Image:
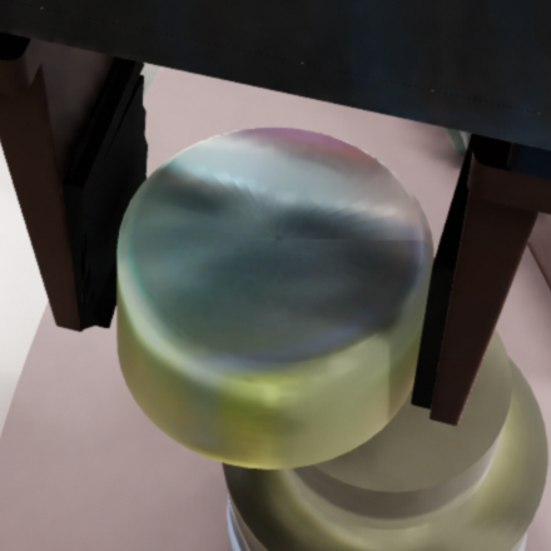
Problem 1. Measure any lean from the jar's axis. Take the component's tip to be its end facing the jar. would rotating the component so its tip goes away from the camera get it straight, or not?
yes

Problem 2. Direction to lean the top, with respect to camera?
Toward the camera.

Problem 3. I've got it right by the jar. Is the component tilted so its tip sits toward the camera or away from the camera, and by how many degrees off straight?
Tip toward the camera, 13.5°

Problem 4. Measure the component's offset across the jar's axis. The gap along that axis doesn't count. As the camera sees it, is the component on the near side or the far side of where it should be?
the far side

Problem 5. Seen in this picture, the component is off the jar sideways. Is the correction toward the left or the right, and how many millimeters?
Toward the right, 19 mm

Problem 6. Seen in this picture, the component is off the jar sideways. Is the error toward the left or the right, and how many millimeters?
Toward the left, 19 mm

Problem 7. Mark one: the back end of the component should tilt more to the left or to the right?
left
